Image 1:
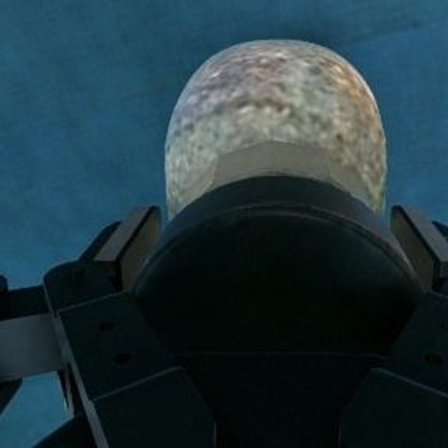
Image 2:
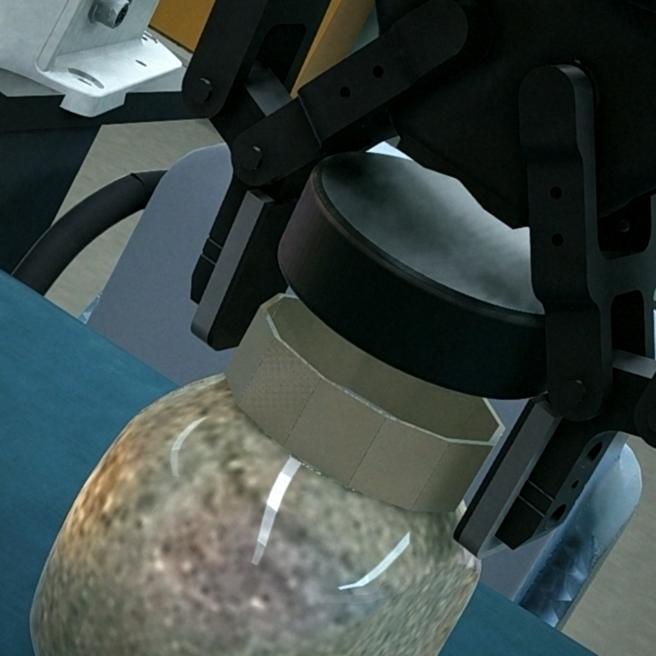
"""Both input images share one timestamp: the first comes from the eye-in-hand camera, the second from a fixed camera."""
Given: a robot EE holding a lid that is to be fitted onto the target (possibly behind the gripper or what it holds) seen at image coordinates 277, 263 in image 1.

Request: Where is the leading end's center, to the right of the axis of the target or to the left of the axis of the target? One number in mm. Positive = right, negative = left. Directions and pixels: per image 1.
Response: 0

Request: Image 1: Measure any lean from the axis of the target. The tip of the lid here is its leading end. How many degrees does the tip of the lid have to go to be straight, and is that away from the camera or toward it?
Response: 8°, toward the camera

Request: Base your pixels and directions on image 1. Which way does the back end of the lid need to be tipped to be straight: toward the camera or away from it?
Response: The back end needs to be tipped away from the camera.
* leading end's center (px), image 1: [276, 300]
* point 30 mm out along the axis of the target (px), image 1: [279, 348]
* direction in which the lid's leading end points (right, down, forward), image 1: [0.01, -0.24, 0.97]
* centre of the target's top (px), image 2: [384, 367]
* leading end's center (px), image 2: [418, 312]
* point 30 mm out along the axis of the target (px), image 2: [452, 247]
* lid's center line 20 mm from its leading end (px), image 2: [458, 232]
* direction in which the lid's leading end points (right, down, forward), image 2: [-0.39, 0.82, 0.41]
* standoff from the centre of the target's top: 14 mm
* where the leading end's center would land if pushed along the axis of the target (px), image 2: [386, 368]
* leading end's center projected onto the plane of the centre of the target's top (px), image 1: [275, 264]

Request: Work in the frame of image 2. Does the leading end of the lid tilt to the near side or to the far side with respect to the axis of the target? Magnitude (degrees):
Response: far side, 8°

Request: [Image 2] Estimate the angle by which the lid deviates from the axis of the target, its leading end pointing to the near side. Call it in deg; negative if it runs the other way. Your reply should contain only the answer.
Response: -8
